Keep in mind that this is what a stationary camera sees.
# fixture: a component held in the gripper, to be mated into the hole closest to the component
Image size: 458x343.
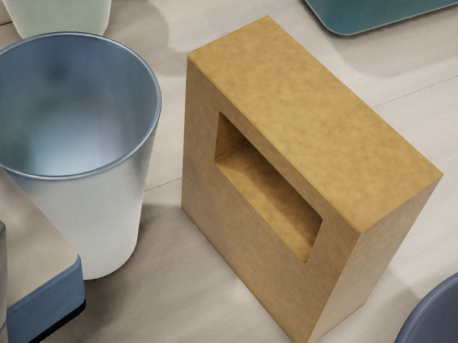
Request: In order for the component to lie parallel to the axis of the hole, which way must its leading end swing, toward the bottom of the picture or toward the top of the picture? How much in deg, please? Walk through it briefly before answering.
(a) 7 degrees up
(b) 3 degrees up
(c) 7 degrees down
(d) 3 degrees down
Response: Leading end at (41, 230)
10 mm back along its center line: (14, 246)
If it were straight, that would be at (13, 245)
The difference has a component of 1.4 px toward the bottom of the picture
At about 3.01 px/mm, that's 1.4 / 3.01 = 0.5 mm
Its rear end leans asin(0.5 / 10) = 3° that way, so its leading end points toward the top of the picture
Answer: d
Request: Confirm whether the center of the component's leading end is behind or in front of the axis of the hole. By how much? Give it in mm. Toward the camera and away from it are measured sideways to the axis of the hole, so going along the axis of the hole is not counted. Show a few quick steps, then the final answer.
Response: Leading end at (41, 230), hole at (262, 188)
Gap along the axis ≈ 78.8 mm
Pushed straight in, it lands at (224, 129)
Its miss has a component of 3.0 px away from the viewer
Scale that way ≈ 1.12 px/mm
Offset = 3.0 / 1.12 = 2.7 mm
Answer: Behind, 2.7 mm
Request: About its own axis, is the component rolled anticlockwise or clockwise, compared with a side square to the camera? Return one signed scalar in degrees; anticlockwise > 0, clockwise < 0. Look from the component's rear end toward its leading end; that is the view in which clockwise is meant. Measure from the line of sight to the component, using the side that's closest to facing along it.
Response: 32
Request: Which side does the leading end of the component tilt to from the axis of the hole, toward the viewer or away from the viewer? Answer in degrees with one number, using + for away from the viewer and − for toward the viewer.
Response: 6
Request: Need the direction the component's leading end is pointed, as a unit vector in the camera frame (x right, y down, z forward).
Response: [0.72, -0.48, 0.50]
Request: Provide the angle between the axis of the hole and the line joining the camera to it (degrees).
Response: 64 degrees
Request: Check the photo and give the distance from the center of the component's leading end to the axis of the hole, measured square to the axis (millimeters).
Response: 27.2 mm
